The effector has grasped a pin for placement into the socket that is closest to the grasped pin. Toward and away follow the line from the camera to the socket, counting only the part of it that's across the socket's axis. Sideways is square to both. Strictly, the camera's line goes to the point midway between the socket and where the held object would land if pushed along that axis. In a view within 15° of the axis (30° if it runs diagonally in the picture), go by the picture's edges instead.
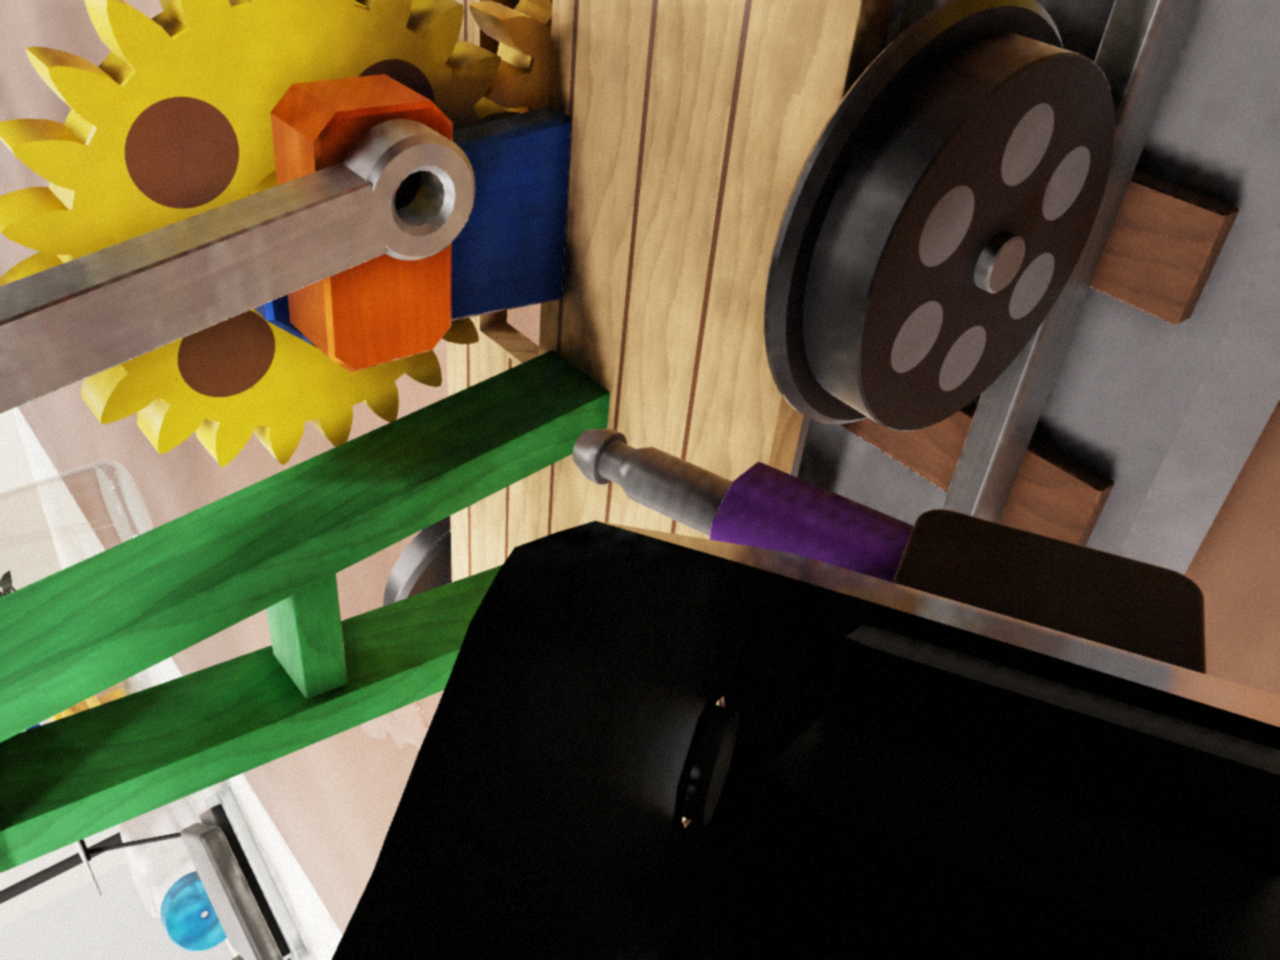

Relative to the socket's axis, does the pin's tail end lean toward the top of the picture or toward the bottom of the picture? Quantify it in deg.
up, 11 degrees
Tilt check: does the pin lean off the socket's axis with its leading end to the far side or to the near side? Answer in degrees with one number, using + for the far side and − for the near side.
-7
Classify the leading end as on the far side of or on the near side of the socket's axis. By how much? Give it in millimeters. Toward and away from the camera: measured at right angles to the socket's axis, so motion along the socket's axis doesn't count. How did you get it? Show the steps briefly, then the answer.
Leading end at (583, 447), socket at (423, 201)
Gap along the axis ≈ 30.7 mm
Pushed straight in, it lands at (430, 328)
Its miss has a component of 78.4 px to the far side
Scale that way ≈ 6.69 px/mm
Offset = 78.4 / 6.69 = 11.7 mm
=> far side, 11.7 mm
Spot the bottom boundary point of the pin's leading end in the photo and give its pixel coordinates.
(573, 468)
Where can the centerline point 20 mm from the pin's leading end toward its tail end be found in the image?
(740, 517)
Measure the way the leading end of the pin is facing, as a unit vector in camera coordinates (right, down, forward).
[-0.80, -0.36, 0.47]
